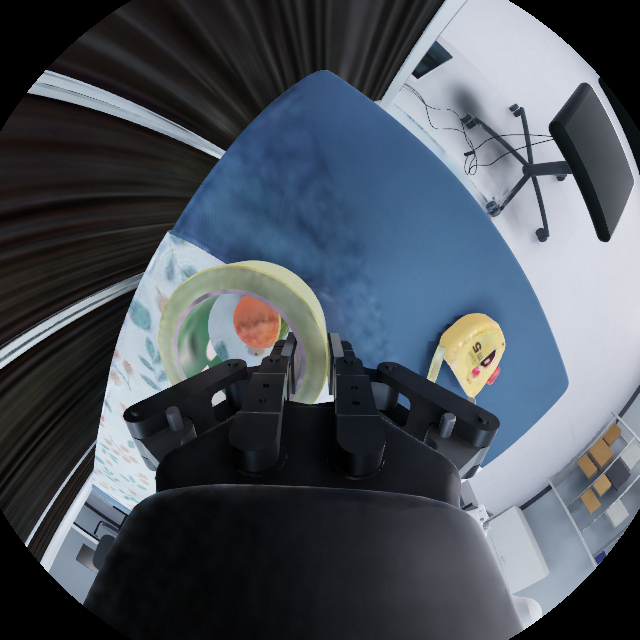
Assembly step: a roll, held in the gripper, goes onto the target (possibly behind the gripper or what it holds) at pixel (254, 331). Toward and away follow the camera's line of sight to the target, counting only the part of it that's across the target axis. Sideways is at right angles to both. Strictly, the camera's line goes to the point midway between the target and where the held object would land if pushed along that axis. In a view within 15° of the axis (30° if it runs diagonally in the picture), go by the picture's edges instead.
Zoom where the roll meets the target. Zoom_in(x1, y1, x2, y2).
zoom_in(180, 260, 390, 470)
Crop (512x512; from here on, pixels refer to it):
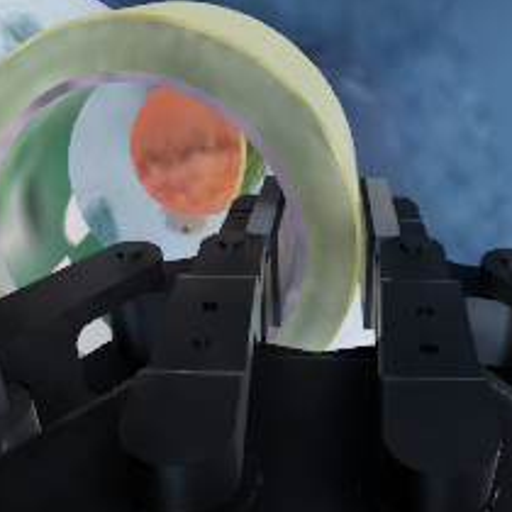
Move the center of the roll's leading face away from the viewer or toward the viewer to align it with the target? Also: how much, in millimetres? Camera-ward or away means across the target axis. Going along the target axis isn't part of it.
away, 4 mm
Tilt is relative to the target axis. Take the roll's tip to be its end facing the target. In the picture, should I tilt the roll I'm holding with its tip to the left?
Yes
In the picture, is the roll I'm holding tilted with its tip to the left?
No
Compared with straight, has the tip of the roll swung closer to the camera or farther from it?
farther
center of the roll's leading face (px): (182, 177)
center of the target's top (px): (182, 174)
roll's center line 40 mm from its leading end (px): (142, 230)
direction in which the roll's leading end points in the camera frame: [0.00, -0.27, 0.96]
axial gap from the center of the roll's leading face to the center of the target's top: 8 mm
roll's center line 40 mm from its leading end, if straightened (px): (144, 247)
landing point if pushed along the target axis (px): (188, 166)
